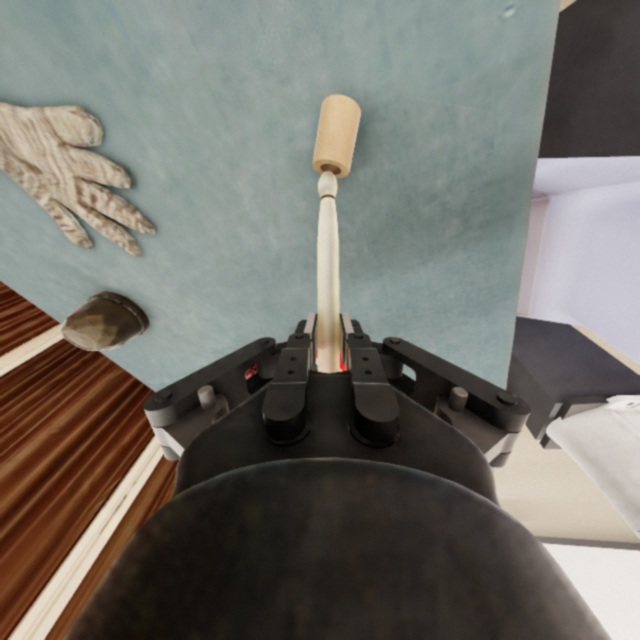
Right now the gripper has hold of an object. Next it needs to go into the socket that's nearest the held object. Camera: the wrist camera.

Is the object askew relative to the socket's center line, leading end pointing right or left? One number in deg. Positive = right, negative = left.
-10

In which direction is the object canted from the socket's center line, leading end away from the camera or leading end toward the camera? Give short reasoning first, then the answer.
If it were straight, the object would be seen about 69° from end-on
It's seen about 50° from end-on
Its rear end leans 69 - 50 = 19° toward the camera, so its leading end points away from the camera
Answer: away

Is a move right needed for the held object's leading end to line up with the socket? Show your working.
Leading end at (327, 173), socket at (330, 169)
Gap along the axis ≈ 1.6 mm
Pushed straight in, it lands at (328, 170)
Its miss has a component of 2.5 px left
Scale that way ≈ 1.3 px/mm
Offset = 2.5 / 1.3 = 1.9 mm
Answer: yes

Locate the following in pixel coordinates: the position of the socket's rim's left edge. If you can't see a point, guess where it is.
(320, 167)

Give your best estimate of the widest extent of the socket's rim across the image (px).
21 px

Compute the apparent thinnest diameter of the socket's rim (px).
10 px

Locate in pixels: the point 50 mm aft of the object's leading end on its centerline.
(328, 234)

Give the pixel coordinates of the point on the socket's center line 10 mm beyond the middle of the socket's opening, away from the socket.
(328, 183)

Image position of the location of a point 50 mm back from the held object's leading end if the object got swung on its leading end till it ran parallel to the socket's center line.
(315, 239)

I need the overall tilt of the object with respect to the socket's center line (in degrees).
21°
